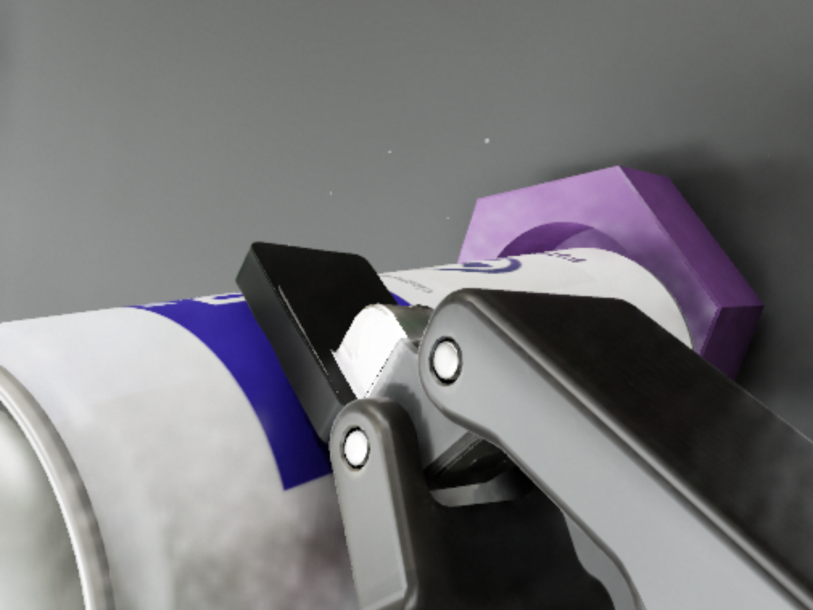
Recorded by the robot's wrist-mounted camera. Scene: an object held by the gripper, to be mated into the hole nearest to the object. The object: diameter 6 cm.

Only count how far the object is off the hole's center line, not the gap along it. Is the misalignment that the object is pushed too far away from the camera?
No

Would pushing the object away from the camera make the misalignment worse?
No

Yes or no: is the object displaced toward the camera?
Yes

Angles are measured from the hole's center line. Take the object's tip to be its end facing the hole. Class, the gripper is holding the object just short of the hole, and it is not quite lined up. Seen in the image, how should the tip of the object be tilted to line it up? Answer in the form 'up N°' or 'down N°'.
down 6°

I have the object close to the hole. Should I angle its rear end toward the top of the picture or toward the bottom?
Top

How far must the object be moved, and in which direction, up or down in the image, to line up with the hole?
8.8 mm up
